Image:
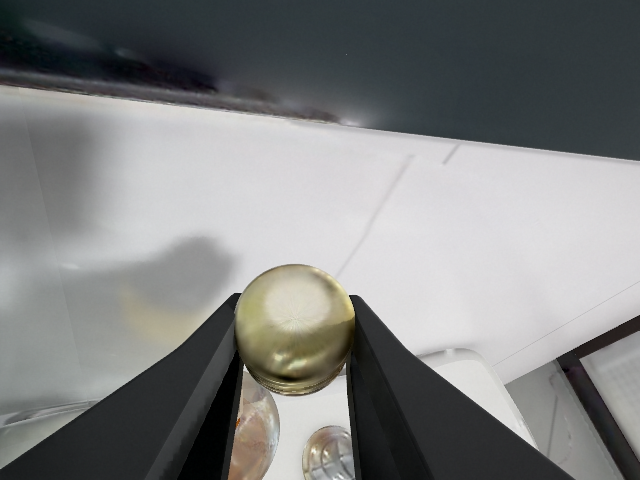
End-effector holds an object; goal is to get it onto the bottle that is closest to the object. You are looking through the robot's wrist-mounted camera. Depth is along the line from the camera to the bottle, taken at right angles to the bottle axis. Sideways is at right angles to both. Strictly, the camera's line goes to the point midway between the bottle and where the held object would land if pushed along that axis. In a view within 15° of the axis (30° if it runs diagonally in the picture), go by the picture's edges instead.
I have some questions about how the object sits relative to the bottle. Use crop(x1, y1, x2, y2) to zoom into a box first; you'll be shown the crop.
crop(80, 160, 400, 480)
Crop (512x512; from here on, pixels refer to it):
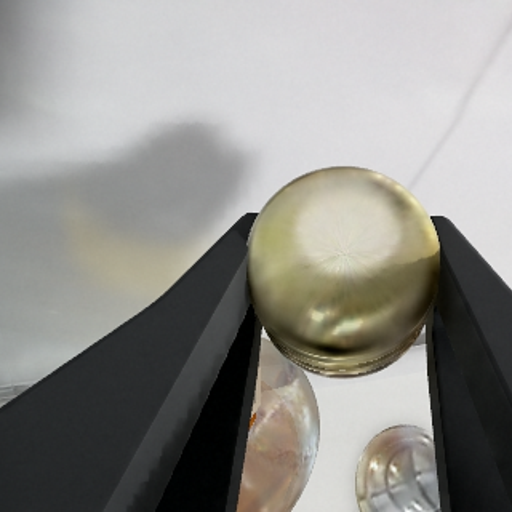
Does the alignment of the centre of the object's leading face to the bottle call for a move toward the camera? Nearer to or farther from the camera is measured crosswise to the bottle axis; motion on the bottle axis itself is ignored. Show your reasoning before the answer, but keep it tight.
Bottom at (344, 287), bottle at (219, 387)
Gap along the axis ≈ 83.0 mm
Pushed straight on, it lands at (249, 421)
Its miss has a component of 12.8 px toward the camera
Scale that way ≈ 4.1 px/mm
Offset = 12.8 / 4.1 = 3.1 mm
Answer: no
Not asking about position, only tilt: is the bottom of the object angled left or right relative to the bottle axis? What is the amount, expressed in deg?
9° right
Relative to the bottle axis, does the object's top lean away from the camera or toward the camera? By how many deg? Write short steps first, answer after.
Bottom at (344, 287)
10 mm back along its center line: (345, 271)
If it were straight, that would be at (363, 260)
The difference has a component of 16.8 px toward the camera
At about 5.71 px/mm, that's 16.8 / 5.71 = 2.9 mm
Its top leans asin(2.9 / 10) = 17° that way, so its bottom points away from the camera
Answer: 17° toward
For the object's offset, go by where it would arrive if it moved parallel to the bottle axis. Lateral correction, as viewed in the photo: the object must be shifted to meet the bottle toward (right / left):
Left
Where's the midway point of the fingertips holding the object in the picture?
(346, 242)
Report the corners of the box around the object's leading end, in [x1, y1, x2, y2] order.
[256, 205, 430, 378]
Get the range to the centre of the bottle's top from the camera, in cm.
19.4 cm
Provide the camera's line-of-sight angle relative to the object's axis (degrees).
13
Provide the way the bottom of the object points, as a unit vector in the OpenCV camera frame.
[-0.07, 0.44, 0.89]
